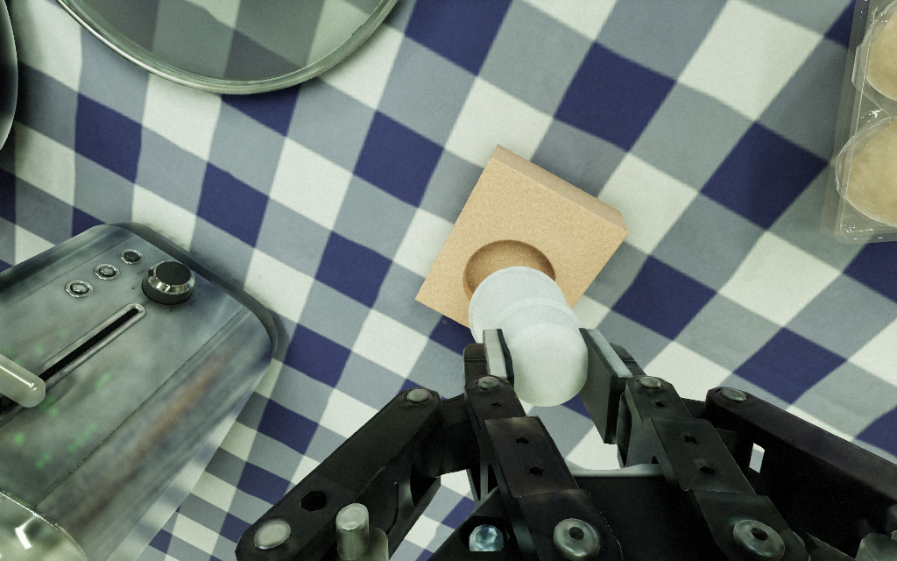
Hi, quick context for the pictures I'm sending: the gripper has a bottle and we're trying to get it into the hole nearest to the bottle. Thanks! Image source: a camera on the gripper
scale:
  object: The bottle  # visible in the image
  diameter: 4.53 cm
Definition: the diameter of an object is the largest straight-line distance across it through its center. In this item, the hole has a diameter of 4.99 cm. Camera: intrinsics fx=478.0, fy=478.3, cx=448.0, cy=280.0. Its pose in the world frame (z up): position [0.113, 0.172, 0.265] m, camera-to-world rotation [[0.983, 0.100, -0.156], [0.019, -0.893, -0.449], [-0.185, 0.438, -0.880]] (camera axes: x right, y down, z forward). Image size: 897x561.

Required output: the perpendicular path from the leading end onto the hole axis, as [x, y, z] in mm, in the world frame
[-6.5, -3.0, 0.0]
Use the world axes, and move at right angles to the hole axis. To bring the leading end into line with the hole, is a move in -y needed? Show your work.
Move right ≈ -6.3 mm, along [1.00, -0.04, 0.00]
Move away from the camera ≈ 3.3 mm, along [-0.04, -1.00, 0.00]
y: -6.3 × -0.04 + 3.3 × -1.0 = -3.0 mm
Answer: Yes
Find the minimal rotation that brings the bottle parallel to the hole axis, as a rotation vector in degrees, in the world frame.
[17, -10, 0]
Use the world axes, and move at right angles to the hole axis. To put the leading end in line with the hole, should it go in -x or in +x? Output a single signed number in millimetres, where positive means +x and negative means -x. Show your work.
Move right ≈ -6.3 mm, along [1.00, -0.04, 0.00]
Move away from the camera ≈ 3.3 mm, along [-0.04, -1.00, 0.00]
x: -6.3 × 1.0 + 3.3 × -0.04 = -6.4 mm
Answer: -6.4
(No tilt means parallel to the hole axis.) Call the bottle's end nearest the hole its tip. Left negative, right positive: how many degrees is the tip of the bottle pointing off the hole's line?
-9°
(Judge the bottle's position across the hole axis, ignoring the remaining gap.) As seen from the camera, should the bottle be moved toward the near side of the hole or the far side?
far
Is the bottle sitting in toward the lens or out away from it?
in
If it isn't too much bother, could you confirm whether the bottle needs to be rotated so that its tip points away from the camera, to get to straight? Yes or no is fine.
No
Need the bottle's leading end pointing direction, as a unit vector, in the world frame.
[-0.17, -0.29, -0.94]
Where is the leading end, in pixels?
x=517, y=314
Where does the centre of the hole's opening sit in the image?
x=508, y=283
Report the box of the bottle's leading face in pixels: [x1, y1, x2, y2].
[468, 265, 566, 361]
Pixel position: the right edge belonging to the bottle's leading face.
x=565, y=319
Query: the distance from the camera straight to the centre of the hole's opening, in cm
25.9 cm
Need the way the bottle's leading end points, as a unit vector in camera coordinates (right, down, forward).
[0.00, -0.17, 0.99]
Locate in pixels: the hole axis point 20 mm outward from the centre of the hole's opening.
x=505, y=300
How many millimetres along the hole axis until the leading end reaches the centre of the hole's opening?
37.3 mm
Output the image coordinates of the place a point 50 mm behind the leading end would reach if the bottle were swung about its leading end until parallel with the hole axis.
x=509, y=381
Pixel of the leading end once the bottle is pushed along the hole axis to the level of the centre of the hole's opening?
x=521, y=279
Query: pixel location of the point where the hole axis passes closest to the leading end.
x=502, y=318
